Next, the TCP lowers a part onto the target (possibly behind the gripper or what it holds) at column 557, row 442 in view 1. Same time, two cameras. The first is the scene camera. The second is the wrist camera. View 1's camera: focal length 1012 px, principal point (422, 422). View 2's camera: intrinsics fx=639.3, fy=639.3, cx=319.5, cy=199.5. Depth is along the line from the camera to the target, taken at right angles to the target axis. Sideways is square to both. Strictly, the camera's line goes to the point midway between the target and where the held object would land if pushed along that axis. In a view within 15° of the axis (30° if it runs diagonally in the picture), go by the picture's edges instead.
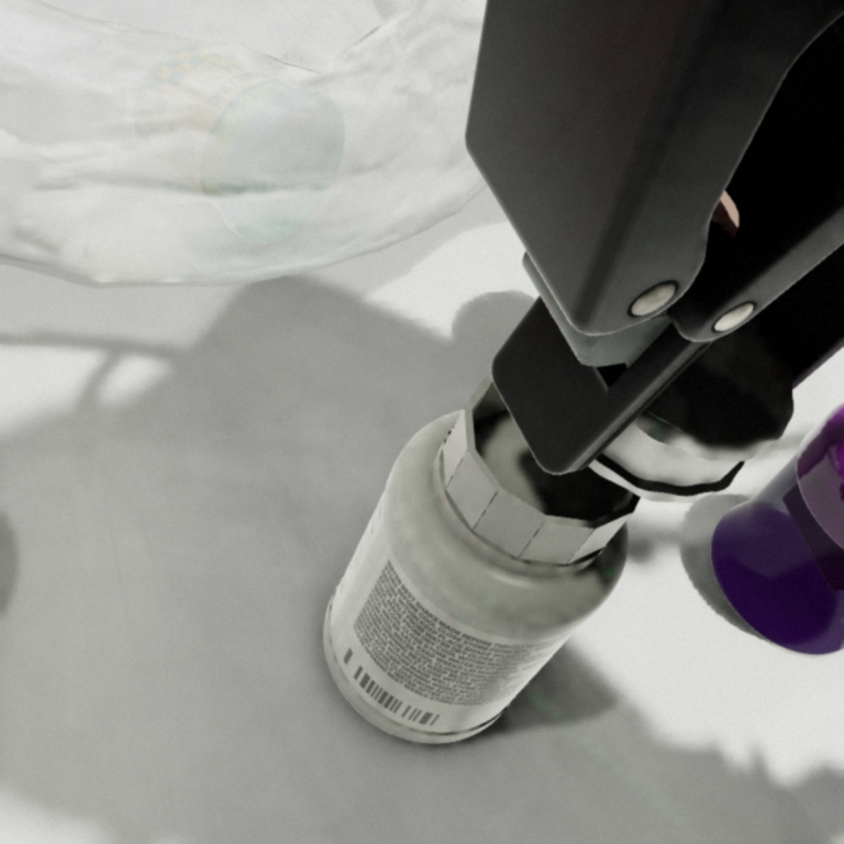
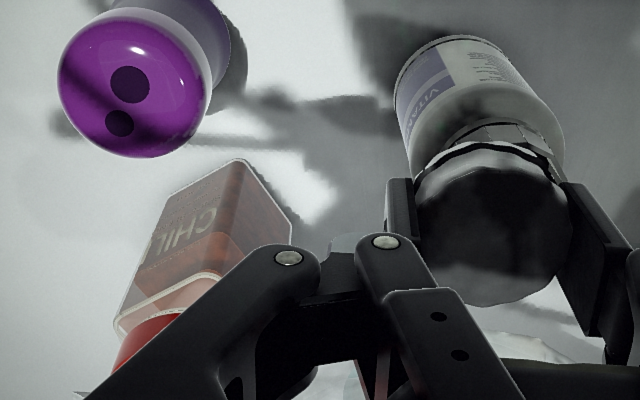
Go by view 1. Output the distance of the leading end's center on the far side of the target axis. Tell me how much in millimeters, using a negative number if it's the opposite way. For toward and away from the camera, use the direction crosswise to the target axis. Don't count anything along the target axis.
7.3
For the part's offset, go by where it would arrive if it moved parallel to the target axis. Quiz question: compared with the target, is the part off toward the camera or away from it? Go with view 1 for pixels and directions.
Away from it
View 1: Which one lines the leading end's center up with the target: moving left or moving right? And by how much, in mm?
left, 6.7 mm
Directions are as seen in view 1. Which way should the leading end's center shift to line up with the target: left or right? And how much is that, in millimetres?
left, 6.7 mm
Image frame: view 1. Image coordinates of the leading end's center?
(638, 397)
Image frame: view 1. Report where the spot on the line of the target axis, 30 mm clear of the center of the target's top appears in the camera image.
(636, 324)
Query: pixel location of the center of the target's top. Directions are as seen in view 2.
(505, 197)
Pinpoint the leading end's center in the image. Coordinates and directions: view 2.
(480, 212)
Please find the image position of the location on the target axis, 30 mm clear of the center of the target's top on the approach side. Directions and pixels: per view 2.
(536, 260)
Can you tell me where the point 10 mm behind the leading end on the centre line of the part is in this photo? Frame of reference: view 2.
(487, 231)
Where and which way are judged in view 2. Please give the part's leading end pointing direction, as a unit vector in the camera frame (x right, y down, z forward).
[0.06, -0.43, 0.90]
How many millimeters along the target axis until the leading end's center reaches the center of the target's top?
12.1 mm
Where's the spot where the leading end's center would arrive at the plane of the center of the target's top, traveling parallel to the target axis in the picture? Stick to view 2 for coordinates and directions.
(471, 190)
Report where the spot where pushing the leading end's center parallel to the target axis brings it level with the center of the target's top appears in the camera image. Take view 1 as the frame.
(607, 439)
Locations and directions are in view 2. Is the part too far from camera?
No
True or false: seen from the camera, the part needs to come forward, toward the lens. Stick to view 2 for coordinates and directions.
False
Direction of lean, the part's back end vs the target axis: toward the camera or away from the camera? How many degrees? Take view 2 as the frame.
toward, 5 degrees
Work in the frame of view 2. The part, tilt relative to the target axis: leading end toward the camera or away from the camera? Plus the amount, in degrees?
away, 5 degrees
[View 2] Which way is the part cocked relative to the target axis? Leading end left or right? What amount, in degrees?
right, 1 degree
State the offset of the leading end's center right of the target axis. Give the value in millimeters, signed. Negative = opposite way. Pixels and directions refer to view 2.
-7.4
